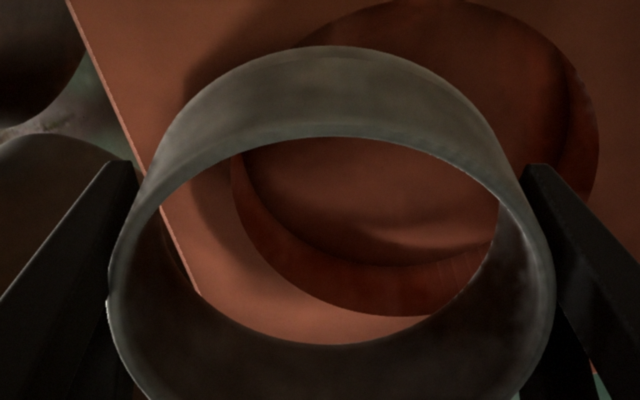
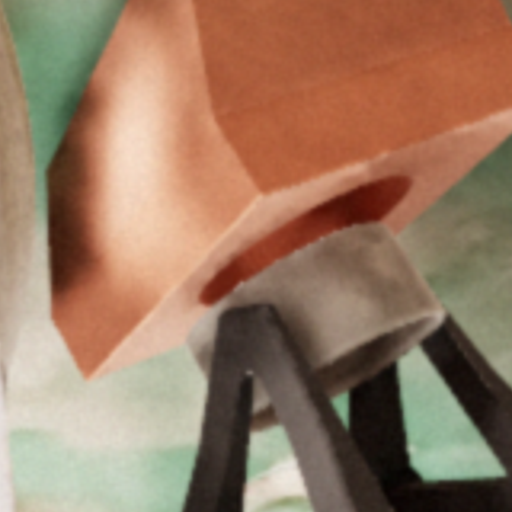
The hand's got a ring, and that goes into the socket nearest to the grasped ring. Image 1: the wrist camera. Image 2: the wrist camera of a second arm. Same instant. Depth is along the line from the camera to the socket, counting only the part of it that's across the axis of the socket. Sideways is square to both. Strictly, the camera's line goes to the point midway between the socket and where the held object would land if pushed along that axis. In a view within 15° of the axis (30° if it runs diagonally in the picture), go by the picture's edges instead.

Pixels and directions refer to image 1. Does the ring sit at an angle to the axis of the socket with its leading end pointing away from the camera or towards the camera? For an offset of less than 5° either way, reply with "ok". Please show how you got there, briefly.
If it were straight, the ring would be seen about 34° from end-on
It's seen about 33° from end-on
Its rear end leans 34 - 33 = 1° towards the camera, so its leading end points away from the camera
So: ok

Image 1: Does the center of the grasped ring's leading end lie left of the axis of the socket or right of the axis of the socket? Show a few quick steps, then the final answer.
Leading end at [328, 217], socket at [413, 180]
Gap along the axis ≈ 8.8 mm
Pushed straight in, it lands at [328, 188]
Its miss has a component of 85.3 px left
Scale that way ≈ 5.87 px/mm
Offset = 85.3 / 5.87 = 14.5 mm
So: Left
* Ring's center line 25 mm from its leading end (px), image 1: [330, 322]
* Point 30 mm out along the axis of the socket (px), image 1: [439, 296]
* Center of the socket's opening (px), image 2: [305, 243]
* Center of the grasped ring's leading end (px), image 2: [285, 285]
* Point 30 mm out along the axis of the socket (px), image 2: [369, 344]
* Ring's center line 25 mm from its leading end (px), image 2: [340, 372]
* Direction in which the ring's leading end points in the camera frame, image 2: [-0.44, -0.80, 0.40]
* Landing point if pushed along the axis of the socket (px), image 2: [266, 255]

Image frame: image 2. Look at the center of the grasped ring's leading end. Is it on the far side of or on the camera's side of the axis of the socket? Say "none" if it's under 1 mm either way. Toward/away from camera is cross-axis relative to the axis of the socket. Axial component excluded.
Camera's side

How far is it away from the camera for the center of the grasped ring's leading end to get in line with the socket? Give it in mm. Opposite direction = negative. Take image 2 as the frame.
10.6

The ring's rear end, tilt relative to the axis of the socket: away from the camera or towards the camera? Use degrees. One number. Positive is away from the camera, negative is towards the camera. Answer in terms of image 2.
-1

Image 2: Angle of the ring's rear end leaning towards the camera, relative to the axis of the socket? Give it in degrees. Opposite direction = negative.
1
